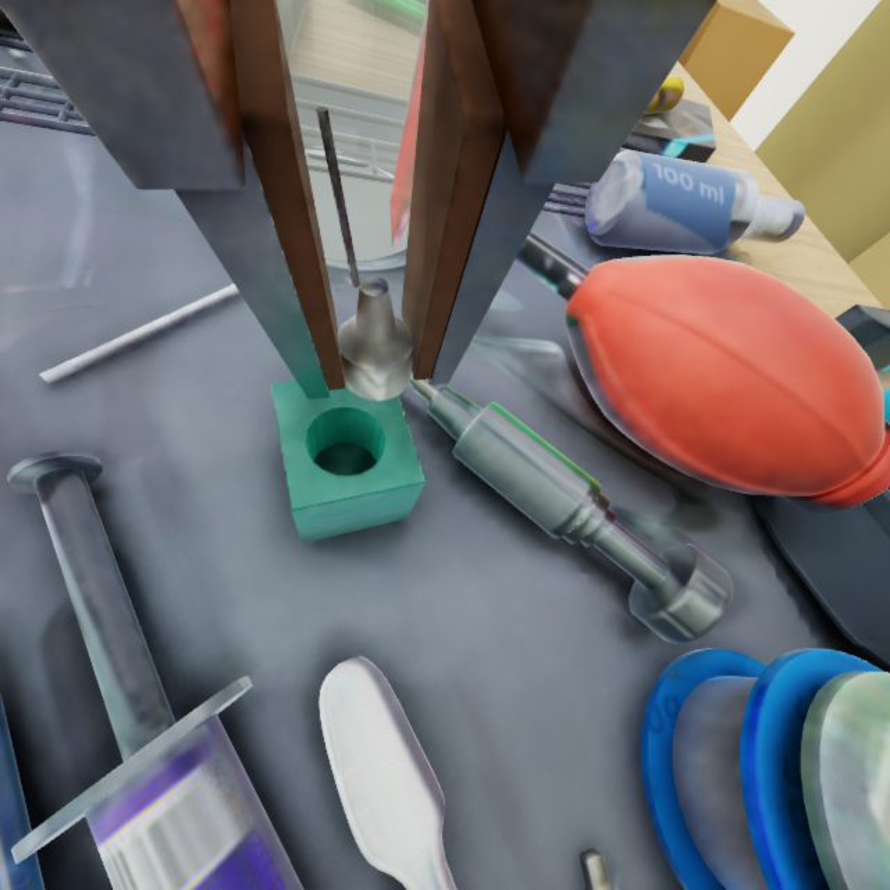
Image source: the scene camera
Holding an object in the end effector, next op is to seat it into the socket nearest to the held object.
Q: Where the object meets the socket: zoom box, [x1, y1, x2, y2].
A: [120, 40, 610, 530]
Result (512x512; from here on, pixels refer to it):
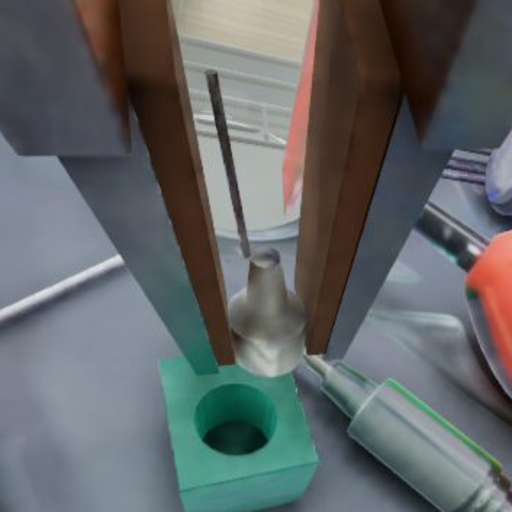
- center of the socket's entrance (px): [236, 418]
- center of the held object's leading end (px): [268, 347]
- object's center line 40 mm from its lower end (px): [260, 82]
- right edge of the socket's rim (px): [277, 421]
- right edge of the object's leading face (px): [304, 349]
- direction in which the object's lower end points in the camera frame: [-0.13, 0.47, 0.87]
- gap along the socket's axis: 1.46 cm
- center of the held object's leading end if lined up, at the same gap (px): [238, 378]
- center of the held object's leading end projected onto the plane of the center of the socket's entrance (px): [262, 389]
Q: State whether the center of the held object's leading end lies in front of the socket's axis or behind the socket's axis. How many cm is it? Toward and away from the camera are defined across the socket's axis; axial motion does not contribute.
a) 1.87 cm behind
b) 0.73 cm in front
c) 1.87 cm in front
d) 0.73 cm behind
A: d
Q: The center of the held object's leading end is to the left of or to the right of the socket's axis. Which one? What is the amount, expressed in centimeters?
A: right, 0.47 cm
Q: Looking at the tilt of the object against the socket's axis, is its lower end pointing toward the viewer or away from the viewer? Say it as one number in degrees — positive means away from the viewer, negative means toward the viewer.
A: -1
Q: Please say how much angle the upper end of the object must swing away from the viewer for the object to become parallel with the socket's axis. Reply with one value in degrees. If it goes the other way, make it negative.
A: -1
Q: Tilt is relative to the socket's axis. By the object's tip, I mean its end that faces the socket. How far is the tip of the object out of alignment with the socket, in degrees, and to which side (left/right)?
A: 6 degrees, right
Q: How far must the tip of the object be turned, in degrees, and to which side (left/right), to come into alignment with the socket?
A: 6 degrees, left
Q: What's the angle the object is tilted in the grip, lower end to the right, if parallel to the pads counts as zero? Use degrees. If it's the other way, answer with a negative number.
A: -1
